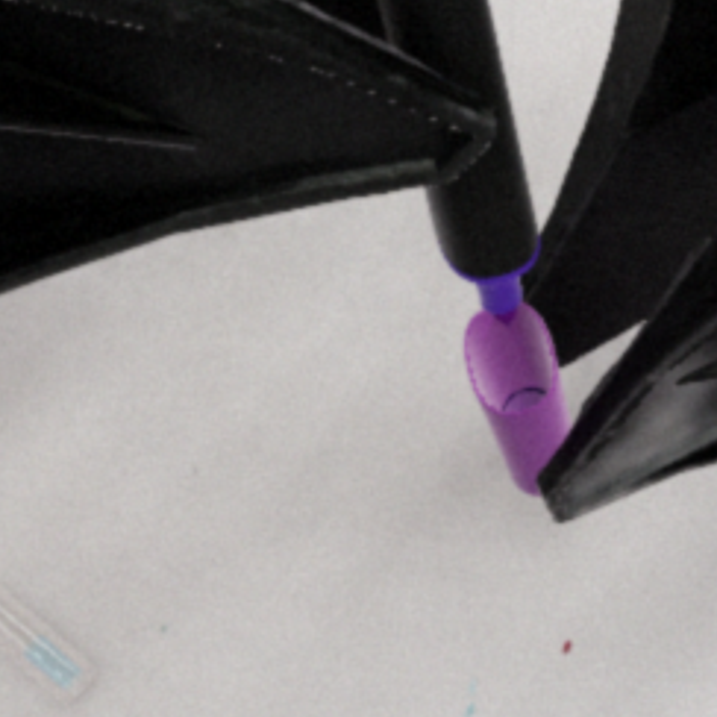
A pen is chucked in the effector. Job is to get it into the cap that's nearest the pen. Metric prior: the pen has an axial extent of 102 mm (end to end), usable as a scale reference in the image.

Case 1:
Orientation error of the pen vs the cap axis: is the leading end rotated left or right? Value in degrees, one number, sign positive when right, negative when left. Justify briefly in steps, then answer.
Leading end at (506, 320)
50 mm back along its center line: (459, 116)
If it were straight, that would be at (441, 118)
The difference has a component of 17.2 px right
At about 6.51 px/mm, that's 17.2 / 6.51 = 2.6 mm
Its rear end leans asin(2.6 / 50) = 3° that way, so its leading end points left
Answer: -3

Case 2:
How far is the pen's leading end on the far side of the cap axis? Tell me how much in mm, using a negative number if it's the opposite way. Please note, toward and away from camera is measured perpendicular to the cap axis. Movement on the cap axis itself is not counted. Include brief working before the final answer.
Leading end at (506, 320), cap at (509, 354)
Gap along the axis ≈ 0.3 mm
Pushed straight in, it lands at (506, 321)
Its miss has a component of 32.2 px away from the camera
Scale that way ≈ 4.11 px/mm
Offset = 32.2 / 4.11 = 7.8 mm
Answer: 7.8
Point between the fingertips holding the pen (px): (427, 119)
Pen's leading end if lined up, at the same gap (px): (509, 353)
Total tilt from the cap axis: 3°
